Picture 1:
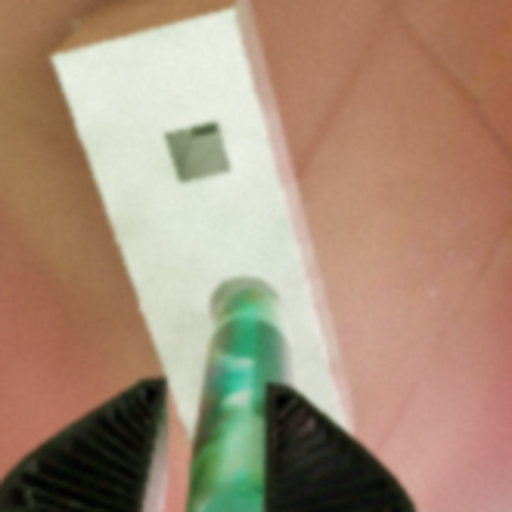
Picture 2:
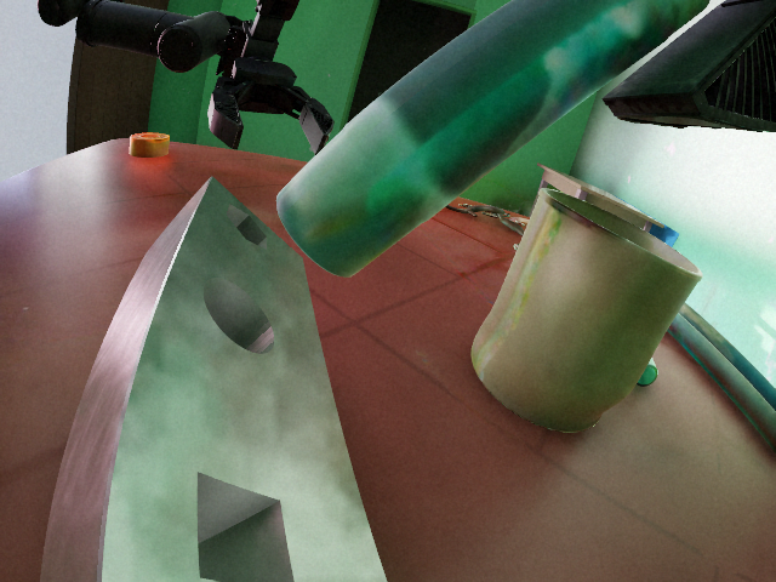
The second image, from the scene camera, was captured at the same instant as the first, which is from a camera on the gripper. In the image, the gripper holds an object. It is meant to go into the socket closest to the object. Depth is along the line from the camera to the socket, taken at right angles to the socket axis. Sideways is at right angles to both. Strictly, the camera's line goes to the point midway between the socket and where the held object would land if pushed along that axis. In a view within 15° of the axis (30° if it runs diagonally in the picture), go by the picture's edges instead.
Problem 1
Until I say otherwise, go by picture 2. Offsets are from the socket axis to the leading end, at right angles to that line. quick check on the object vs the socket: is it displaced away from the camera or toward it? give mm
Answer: toward the camera, 13.0 mm
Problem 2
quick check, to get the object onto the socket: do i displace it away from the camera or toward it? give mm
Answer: away from the camera, 13.0 mm
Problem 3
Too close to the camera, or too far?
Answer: Too close.
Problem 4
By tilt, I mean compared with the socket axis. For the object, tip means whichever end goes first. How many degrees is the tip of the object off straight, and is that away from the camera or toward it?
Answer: 8°, away from the camera
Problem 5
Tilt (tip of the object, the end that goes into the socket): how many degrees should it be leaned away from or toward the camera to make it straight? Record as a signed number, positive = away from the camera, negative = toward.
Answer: -8°
